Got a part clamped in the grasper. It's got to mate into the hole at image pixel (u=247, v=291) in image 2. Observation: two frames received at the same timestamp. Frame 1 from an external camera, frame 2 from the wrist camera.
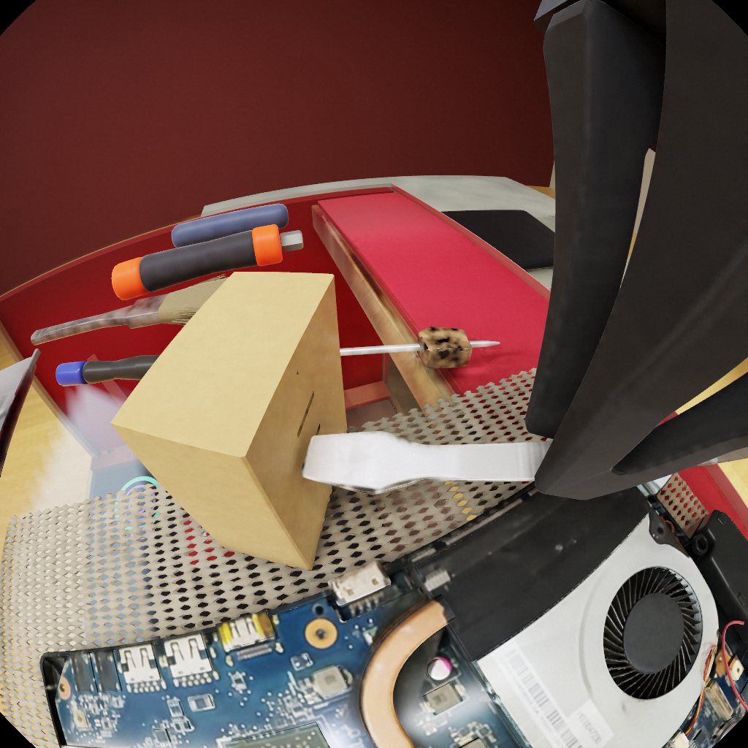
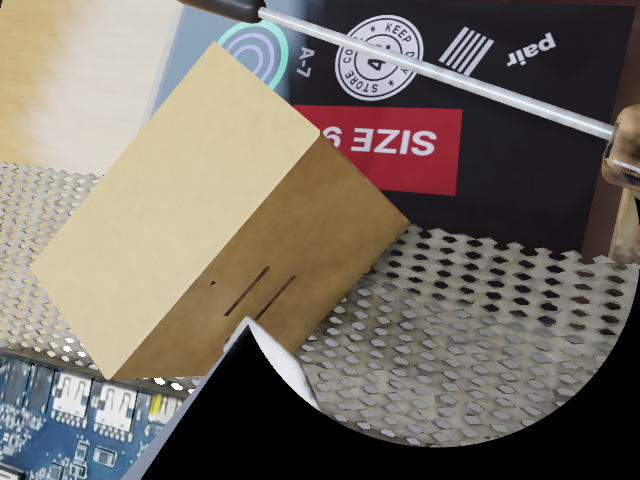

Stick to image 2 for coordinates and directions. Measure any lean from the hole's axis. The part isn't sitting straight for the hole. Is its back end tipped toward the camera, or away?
Toward
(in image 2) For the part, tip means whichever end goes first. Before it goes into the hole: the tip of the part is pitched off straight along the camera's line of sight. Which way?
Away from the lens
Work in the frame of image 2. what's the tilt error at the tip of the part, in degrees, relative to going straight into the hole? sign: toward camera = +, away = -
-8°
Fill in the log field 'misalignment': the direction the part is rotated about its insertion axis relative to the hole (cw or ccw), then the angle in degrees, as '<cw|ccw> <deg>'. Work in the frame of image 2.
ccw 14
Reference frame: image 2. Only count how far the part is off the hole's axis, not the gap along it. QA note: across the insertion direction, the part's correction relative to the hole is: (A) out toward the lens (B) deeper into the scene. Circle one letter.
A
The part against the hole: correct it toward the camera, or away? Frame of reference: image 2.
toward the camera
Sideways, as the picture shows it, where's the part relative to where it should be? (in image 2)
Too far left
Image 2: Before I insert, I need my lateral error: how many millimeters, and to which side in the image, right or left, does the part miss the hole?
7 mm, left
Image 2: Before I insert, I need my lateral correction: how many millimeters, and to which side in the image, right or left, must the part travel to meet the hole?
7 mm, right
